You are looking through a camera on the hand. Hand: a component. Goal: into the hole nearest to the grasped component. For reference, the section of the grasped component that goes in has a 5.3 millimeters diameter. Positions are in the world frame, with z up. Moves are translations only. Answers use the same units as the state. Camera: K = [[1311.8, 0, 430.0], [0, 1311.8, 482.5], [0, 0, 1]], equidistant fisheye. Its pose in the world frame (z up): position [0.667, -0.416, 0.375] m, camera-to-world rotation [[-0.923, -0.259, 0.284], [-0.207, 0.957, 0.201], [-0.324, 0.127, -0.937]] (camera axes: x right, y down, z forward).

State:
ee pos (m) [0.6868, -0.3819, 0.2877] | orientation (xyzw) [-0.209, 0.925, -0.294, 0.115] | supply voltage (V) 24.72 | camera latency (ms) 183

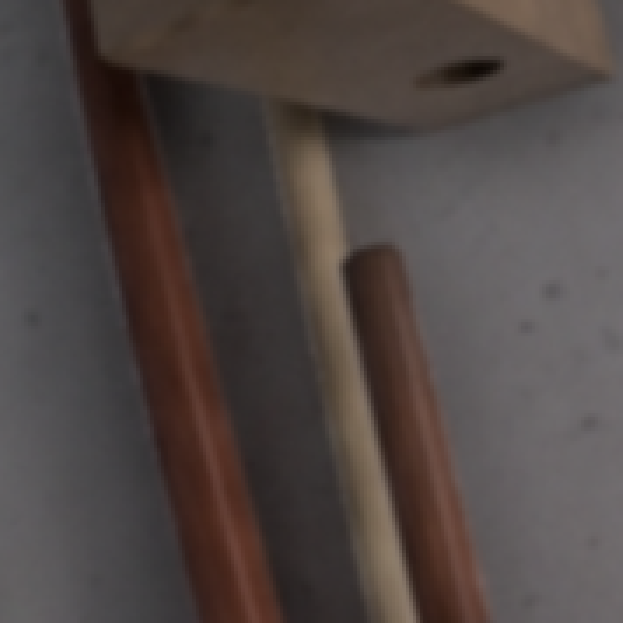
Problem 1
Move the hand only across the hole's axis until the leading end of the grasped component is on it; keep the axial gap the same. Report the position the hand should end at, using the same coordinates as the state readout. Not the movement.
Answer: [0.6801, -0.3852, 0.2798]
